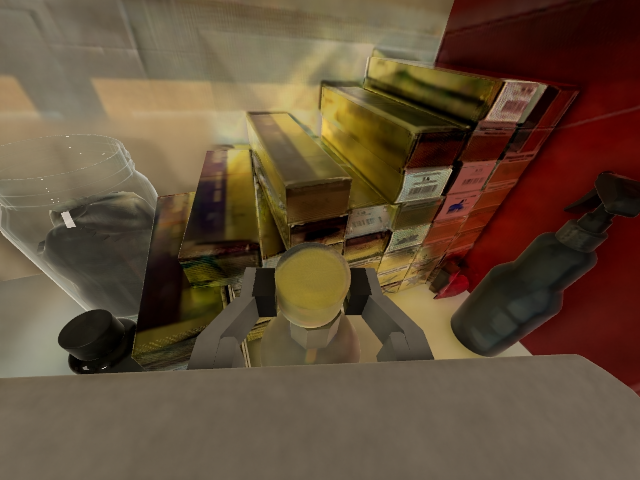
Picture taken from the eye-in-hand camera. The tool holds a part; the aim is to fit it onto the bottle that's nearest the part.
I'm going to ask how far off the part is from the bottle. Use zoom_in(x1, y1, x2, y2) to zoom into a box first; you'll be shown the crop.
zoom_in(220, 230, 330, 340)
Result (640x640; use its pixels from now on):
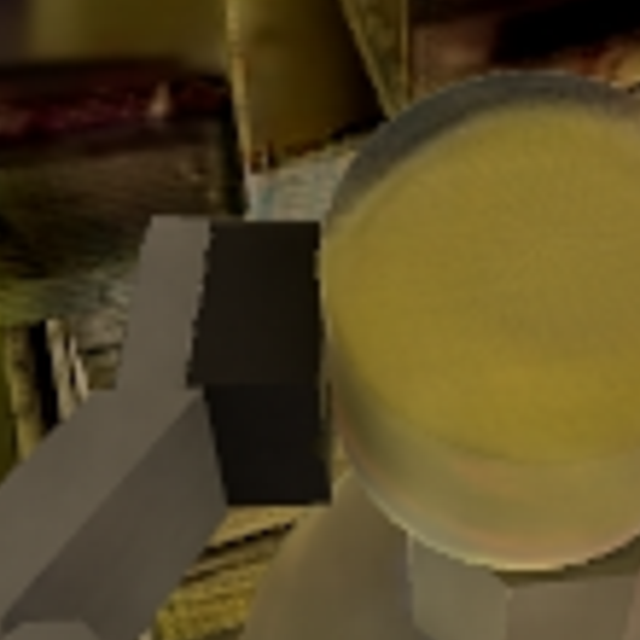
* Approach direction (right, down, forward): [-0.08, 0.75, 0.66]
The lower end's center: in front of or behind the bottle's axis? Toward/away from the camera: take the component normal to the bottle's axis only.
Behind
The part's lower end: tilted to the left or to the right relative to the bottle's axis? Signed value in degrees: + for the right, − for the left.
-1.6
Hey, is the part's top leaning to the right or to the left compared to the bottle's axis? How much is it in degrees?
Right, 1.6°
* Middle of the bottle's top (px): (553, 443)
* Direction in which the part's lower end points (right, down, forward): [-0.09, 0.61, 0.79]
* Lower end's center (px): (524, 381)
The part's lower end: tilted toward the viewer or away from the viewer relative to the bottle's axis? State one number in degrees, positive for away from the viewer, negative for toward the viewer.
10.4
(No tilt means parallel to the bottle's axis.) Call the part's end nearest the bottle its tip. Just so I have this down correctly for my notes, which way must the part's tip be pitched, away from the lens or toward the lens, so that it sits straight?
Toward
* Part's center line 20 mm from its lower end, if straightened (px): (535, 233)
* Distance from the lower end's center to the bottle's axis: 4.0 mm
